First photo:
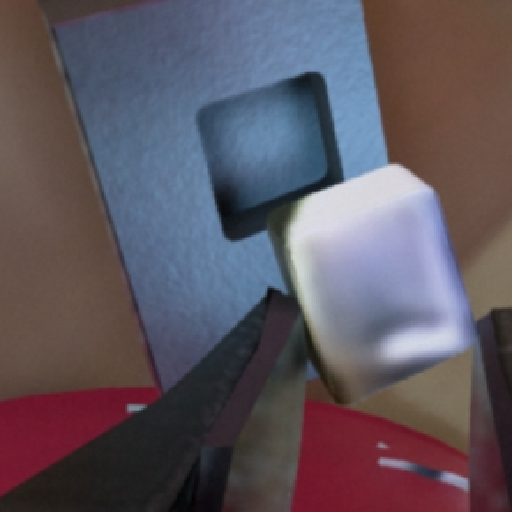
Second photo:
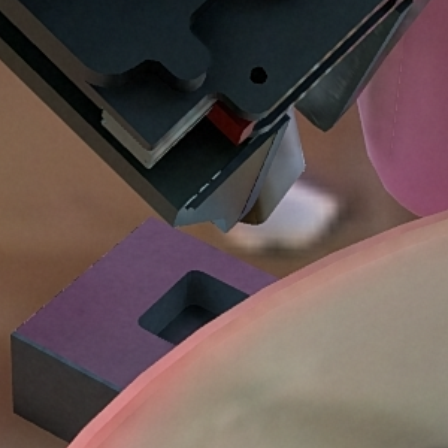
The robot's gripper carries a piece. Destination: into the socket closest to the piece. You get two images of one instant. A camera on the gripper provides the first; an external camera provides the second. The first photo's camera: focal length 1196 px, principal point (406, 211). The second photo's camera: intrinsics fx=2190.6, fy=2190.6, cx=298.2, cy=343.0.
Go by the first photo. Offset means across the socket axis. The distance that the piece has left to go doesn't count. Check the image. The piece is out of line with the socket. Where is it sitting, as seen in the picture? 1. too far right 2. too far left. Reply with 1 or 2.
1
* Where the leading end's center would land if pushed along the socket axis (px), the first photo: (284, 171)
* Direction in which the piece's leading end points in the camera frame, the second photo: [0.16, 0.77, 0.62]
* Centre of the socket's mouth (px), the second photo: (212, 319)
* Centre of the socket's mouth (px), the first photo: (273, 157)
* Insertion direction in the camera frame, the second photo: [-0.06, 0.73, 0.68]
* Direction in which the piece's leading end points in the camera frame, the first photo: [-0.26, -0.20, 0.94]
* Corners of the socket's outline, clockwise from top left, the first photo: (191, 105), (323, 68), (349, 205), (225, 243)
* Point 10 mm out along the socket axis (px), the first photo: (292, 182)
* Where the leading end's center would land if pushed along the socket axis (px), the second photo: (227, 322)
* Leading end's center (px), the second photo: (235, 184)
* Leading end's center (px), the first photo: (357, 266)

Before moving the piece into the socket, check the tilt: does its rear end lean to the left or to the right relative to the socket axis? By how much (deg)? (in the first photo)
6° left

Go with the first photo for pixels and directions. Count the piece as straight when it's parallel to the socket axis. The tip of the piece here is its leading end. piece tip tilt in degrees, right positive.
6

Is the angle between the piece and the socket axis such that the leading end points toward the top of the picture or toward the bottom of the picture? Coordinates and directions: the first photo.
Down
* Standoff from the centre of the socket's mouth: 33 mm
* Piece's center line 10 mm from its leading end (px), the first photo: (376, 286)
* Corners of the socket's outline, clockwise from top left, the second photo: (130, 322), (193, 267), (292, 316), (231, 374)

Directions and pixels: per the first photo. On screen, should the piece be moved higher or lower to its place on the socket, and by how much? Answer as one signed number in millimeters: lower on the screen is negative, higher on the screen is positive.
+2 mm

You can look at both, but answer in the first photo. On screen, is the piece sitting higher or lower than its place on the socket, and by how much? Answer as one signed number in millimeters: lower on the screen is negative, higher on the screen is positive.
-2 mm
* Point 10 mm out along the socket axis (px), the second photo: (214, 280)

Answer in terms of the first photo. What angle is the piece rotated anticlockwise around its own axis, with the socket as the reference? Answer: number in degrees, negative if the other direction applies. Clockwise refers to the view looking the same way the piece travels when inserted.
3

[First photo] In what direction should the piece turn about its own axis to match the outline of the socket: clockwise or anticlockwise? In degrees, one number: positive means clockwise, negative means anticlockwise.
3

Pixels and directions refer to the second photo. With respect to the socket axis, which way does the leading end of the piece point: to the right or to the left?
Right
